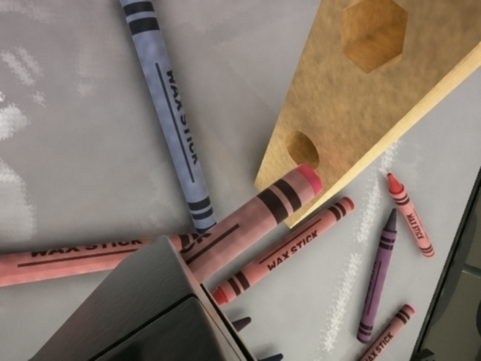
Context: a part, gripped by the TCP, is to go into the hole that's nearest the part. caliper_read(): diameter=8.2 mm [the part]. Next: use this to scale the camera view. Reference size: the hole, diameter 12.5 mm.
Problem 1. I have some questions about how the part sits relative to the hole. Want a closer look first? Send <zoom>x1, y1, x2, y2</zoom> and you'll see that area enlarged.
<zoom>220, 60, 450, 290</zoom>
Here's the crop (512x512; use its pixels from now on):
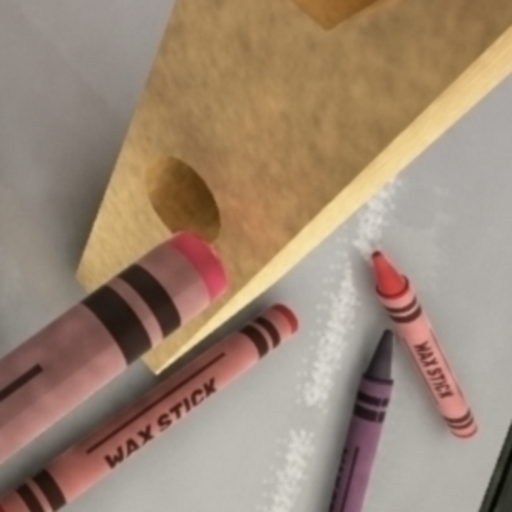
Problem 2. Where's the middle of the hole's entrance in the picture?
[180, 202]
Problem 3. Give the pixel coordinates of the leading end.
[203, 259]
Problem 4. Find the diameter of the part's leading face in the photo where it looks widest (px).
75 px
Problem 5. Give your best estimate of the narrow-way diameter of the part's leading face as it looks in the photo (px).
29 px
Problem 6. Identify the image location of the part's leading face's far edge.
[191, 265]
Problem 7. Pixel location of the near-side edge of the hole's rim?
[205, 182]
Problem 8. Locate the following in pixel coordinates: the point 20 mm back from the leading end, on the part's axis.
[53, 370]
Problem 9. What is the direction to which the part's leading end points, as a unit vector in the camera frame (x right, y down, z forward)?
[0.81, -0.56, 0.18]
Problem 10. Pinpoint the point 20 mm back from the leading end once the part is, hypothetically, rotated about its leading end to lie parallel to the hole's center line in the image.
[56, 365]
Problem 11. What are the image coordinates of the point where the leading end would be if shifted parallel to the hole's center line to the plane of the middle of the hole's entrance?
[243, 230]
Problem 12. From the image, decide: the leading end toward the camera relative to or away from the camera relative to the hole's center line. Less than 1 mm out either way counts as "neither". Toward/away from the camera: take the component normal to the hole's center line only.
toward
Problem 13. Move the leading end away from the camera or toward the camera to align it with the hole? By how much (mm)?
away, 6.8 mm
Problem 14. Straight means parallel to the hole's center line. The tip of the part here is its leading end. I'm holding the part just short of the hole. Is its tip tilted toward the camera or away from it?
Toward the camera.
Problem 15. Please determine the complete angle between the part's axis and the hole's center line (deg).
9°
